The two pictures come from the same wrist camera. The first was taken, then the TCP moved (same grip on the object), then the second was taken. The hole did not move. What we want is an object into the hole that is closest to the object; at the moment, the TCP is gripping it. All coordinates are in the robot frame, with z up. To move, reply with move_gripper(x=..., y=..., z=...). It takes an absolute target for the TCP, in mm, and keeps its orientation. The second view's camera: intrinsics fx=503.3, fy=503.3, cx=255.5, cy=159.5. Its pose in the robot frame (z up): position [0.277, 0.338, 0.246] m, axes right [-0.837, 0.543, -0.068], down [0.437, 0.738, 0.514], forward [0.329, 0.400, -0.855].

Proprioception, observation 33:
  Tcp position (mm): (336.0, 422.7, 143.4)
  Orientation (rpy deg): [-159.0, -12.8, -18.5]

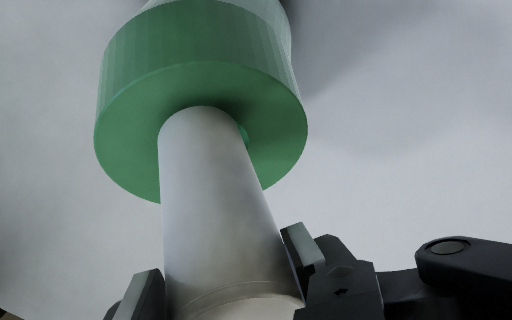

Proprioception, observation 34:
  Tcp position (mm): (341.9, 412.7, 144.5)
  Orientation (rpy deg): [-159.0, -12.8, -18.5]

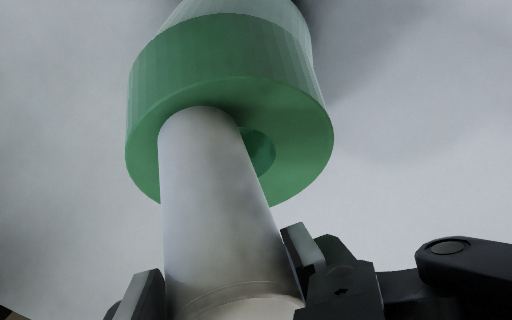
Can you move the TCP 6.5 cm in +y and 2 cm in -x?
move_gripper(x=321.9, y=477.7, z=144.5)
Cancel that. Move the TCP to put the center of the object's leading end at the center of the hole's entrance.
move_gripper(x=340.7, y=429.9, z=134.0)
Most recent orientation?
[-159.0, -12.8, -18.5]
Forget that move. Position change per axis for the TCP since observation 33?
(5.9, -10.0, 1.1)
